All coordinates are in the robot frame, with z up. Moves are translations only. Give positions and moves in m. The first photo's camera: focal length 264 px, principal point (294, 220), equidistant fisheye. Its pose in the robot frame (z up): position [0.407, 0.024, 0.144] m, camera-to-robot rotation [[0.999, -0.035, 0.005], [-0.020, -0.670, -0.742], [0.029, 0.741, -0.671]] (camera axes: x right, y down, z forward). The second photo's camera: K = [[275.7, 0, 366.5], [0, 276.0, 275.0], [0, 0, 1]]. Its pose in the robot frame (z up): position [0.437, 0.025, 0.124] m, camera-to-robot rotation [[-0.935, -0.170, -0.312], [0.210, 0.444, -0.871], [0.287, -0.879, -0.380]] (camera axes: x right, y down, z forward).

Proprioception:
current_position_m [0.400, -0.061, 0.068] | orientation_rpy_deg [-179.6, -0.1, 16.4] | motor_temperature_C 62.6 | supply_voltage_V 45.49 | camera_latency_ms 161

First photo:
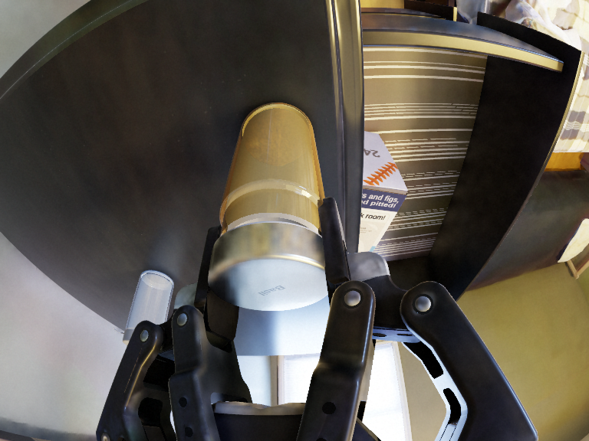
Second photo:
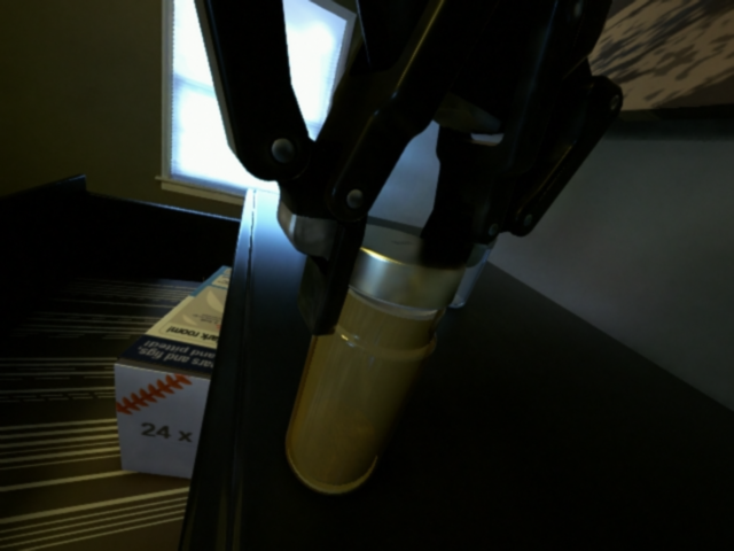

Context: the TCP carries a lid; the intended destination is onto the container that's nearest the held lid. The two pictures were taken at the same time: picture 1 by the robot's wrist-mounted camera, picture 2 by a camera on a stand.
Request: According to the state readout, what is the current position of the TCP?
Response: [0.400, -0.061, 0.068]
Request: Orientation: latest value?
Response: [-179.6, -0.1, 16.4]
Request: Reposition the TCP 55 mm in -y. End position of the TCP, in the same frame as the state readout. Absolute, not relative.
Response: [0.400, -0.116, 0.068]
